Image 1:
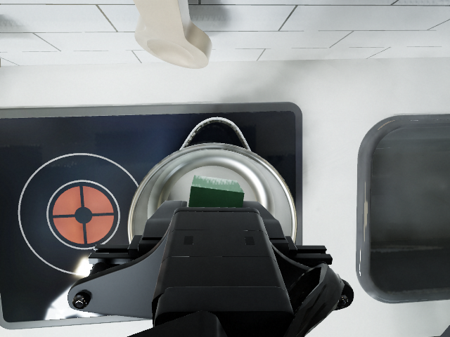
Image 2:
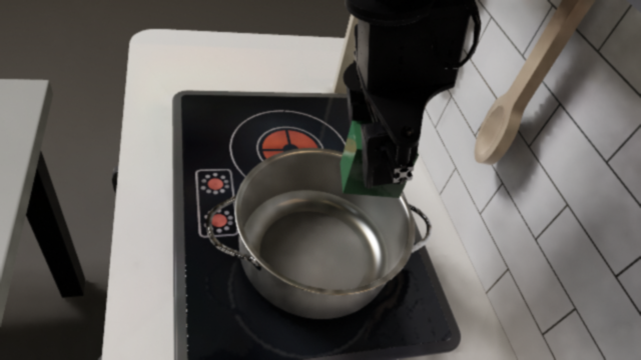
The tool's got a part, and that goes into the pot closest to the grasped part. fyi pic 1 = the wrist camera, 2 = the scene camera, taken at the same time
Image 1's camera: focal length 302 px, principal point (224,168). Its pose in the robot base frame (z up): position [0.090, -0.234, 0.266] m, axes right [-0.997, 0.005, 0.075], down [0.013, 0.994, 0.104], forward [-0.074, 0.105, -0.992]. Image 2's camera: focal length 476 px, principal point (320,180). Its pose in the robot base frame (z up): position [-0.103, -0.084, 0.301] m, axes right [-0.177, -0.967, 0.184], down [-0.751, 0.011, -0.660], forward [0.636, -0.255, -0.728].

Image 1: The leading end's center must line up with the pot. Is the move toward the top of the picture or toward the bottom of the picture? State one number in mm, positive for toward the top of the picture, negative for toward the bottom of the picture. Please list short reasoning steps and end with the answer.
Leading end at (211,206), pot at (214,228)
Gap along the axis ≈ 28.7 mm
Pushed straight in, it lands at (210,197)
Its miss has a component of 30.9 px toward the top of the picture
Scale that way ≈ 1.38 px/mm
Offset = 30.9 / 1.38 = 22.4 mm
Answer: -22.4
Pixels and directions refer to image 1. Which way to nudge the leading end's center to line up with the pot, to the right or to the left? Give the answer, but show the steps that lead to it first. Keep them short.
Leading end at (211,206), pot at (214,228)
Gap along the axis ≈ 28.7 mm
Pushed straight in, it lands at (210,197)
Its miss has a component of 3.6 px to the left
Scale that way ≈ 1.41 px/mm
Offset = 3.6 / 1.41 = 2.6 mm
Answer: Right
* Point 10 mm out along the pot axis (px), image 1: (214,232)
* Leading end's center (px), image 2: (369,180)
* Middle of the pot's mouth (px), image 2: (327,212)
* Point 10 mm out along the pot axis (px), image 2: (330,202)
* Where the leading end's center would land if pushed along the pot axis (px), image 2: (358,208)
